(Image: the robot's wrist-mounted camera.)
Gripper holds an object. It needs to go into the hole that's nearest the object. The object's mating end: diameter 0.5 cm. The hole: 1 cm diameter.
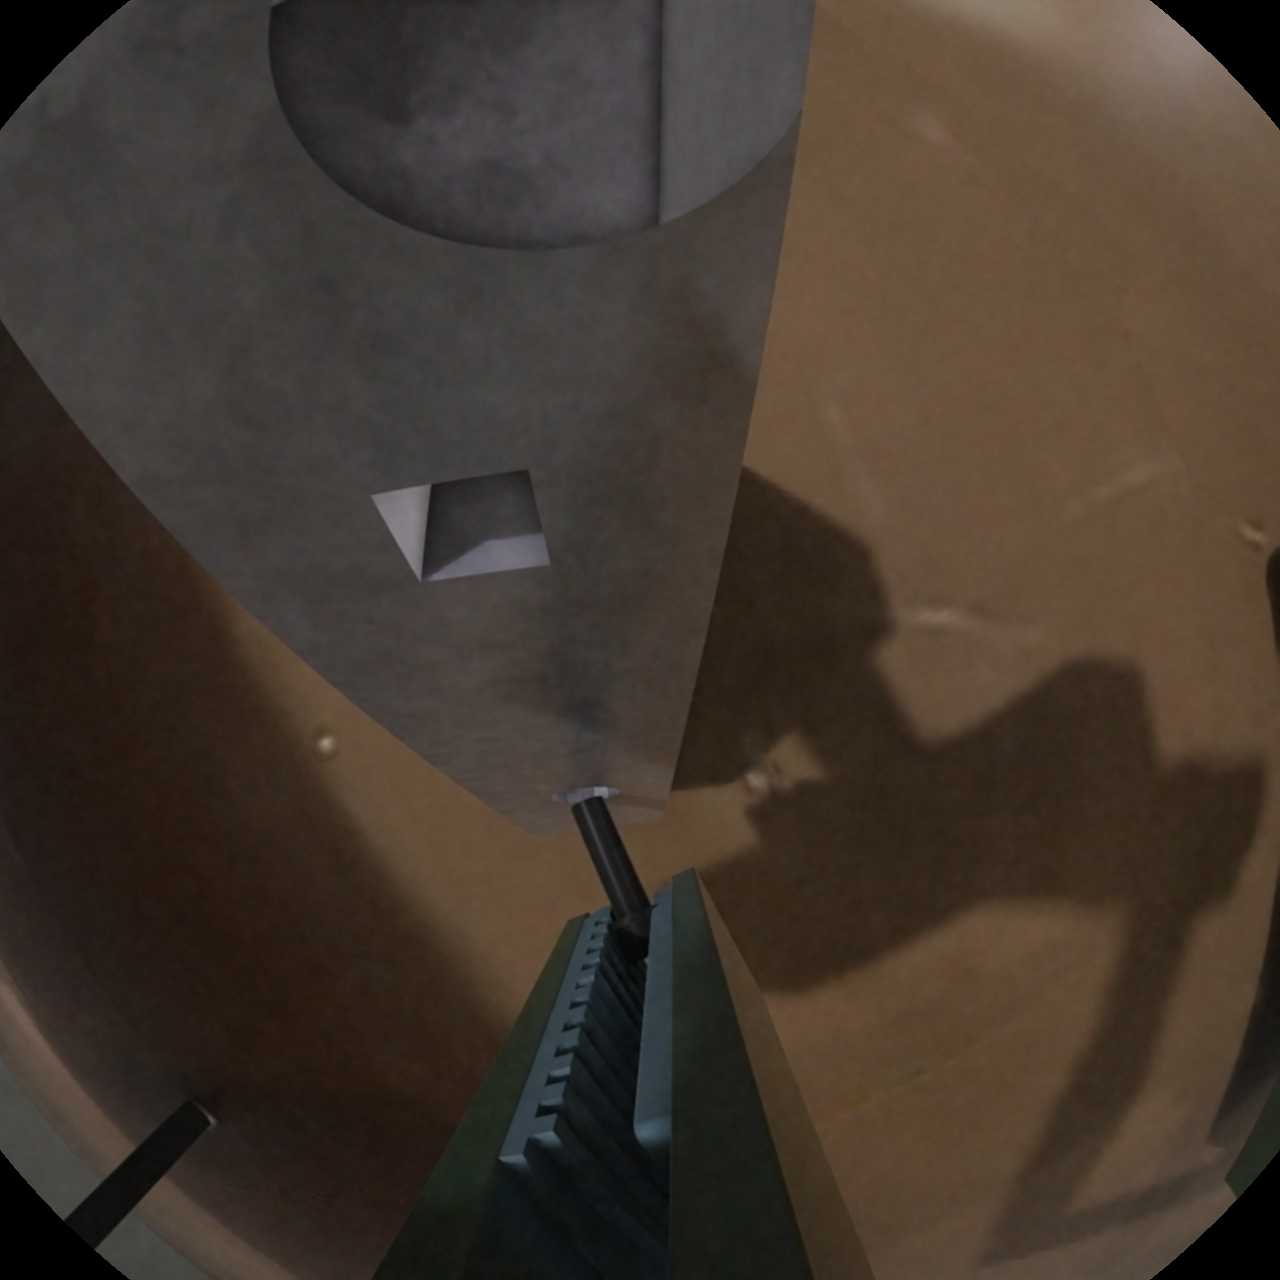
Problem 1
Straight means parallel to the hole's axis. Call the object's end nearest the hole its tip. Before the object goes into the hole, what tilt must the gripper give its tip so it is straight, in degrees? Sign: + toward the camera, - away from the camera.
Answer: +4°
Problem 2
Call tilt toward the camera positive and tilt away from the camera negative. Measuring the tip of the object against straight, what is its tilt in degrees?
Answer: -4°
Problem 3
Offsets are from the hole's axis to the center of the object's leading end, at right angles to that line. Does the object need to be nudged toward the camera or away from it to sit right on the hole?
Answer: Away from it
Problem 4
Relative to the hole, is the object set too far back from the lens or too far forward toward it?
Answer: Too far forward toward the lens, 2.0 mm.
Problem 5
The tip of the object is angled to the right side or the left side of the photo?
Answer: It is angled to the left side.
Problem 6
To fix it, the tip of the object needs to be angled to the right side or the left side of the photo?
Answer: It needs to be angled to the right side.
